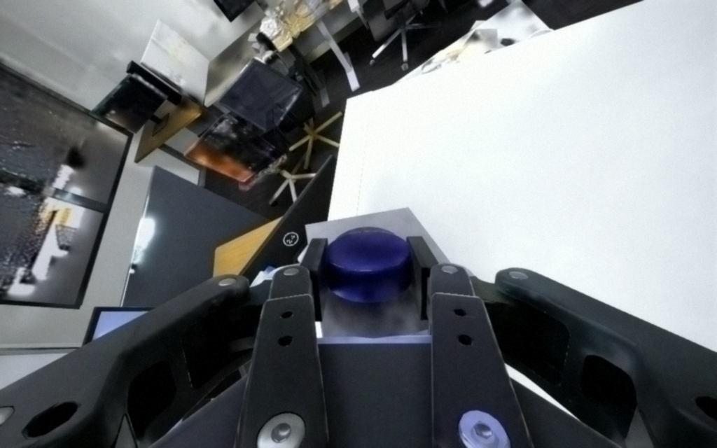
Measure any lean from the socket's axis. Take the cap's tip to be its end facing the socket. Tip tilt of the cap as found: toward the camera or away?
As found, the tip is tilted 12° toward the camera.

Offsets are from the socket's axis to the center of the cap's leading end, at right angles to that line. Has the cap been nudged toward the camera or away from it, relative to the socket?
Toward it

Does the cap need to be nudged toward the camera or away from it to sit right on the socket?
Away from it

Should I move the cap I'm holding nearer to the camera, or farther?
I should move it farther.
